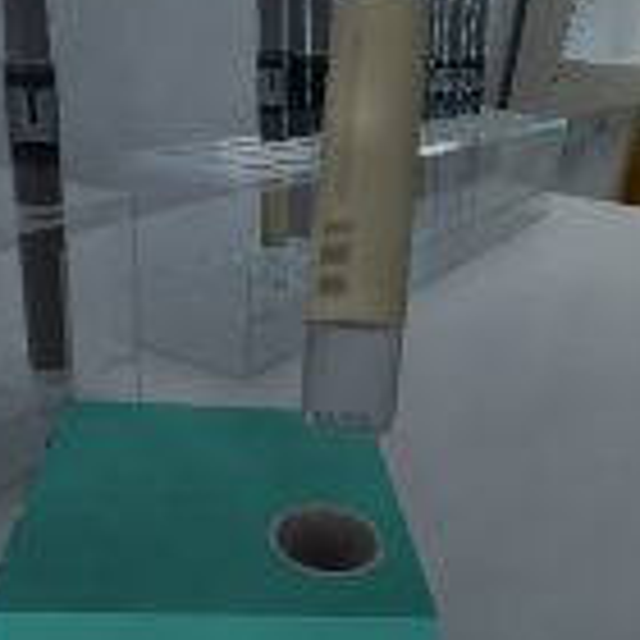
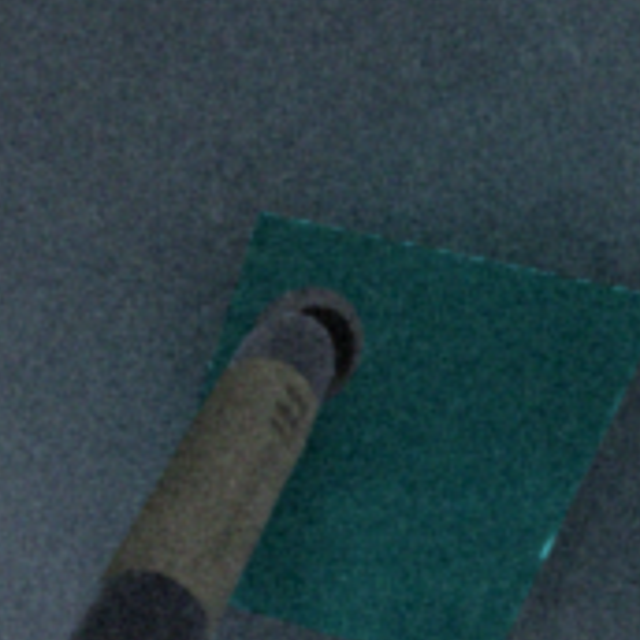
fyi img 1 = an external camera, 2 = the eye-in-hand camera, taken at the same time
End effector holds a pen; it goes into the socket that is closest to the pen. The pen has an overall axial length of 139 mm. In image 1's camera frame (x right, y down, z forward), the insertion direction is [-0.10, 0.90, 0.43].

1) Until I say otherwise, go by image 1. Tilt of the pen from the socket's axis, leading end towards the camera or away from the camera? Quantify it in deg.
towards, 29°
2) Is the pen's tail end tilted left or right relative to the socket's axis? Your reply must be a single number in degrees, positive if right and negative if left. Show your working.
Leading end at (345, 436)
30 mm back along its center line: (370, 142)
If it were straight, that would be at (389, 122)
The difference has a component of 17.1 px left
At about 10.87 px/mm, that's 17.1 / 10.87 = 1.6 mm
Its tail end leans asin(1.6 / 30) = 3° that way, so its leading end points right
So: -3
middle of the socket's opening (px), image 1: (327, 537)
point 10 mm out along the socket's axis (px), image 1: (338, 456)
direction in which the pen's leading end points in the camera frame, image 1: [-0.09, 0.99, -0.07]
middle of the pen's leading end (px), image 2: (291, 352)
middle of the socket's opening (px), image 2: (303, 349)
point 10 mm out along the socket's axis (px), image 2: (299, 348)
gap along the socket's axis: 12.0 mm
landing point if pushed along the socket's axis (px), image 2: (296, 353)
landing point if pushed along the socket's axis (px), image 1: (331, 534)
